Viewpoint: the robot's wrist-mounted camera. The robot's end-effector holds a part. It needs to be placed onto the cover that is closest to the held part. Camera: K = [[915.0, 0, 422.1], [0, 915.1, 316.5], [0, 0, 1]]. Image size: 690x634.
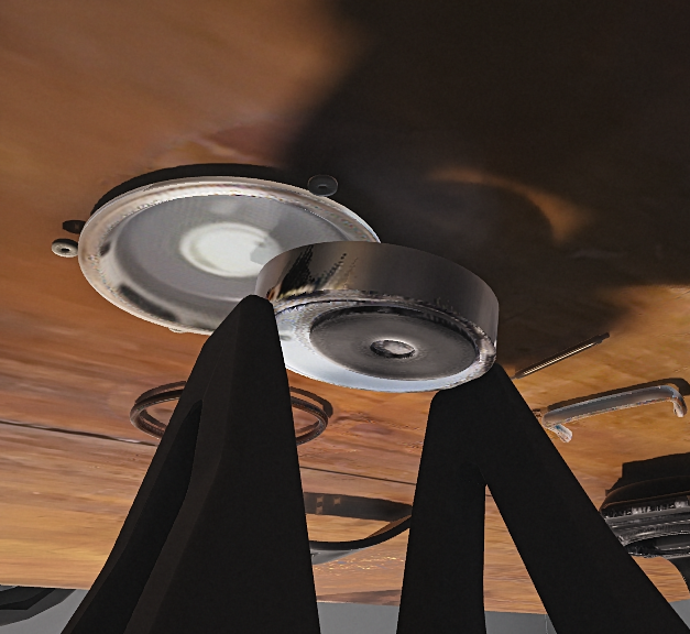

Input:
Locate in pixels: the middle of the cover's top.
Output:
x=234, y=259
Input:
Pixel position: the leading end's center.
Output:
x=377, y=302
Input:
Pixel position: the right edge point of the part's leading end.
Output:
x=496, y=318
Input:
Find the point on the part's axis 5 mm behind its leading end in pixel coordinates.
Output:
x=373, y=333
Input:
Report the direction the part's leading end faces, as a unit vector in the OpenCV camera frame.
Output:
[0.09, -0.90, 0.43]
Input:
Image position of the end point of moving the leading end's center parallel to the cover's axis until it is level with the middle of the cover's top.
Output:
x=377, y=278
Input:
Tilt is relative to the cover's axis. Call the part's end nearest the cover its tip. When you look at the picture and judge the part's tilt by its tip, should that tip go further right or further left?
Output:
The tip should go further left.
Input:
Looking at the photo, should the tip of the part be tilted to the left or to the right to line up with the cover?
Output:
To the left.
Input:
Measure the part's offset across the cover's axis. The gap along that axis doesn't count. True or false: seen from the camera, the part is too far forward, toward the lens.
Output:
False
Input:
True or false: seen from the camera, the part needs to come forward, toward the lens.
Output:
True
